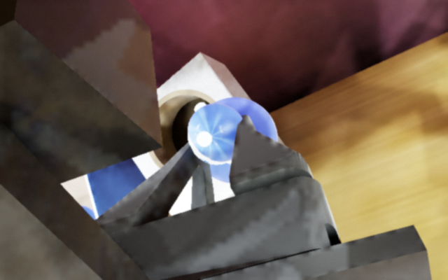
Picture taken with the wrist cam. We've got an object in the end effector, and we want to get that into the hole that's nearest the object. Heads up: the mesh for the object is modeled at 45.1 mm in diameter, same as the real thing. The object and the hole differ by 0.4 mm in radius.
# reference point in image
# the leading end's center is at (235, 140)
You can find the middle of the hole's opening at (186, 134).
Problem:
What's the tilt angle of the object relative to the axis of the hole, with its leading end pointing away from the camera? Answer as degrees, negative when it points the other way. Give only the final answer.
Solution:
+1
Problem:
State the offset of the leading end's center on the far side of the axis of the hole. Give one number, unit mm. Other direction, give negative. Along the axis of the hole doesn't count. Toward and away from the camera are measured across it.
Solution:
-31
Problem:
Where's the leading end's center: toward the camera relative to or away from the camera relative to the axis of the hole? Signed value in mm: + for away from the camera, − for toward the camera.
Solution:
-31
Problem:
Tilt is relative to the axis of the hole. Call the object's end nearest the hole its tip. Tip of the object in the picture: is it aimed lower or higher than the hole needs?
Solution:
lower
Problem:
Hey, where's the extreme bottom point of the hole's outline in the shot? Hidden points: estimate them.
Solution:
(192, 174)
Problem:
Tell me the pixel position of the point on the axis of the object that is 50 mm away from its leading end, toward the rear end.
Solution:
(207, 137)
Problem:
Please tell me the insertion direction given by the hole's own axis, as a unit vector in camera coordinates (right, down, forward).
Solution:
[0.27, -0.05, 0.96]
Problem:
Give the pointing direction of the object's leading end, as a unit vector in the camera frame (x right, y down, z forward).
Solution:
[0.26, 0.03, 0.97]
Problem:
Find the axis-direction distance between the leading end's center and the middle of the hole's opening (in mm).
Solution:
9 mm
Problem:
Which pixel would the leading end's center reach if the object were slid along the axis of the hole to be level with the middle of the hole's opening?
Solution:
(239, 139)
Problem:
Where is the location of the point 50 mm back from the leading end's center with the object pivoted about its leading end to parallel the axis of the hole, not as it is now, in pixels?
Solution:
(205, 147)
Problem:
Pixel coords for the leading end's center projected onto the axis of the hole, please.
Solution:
(180, 135)
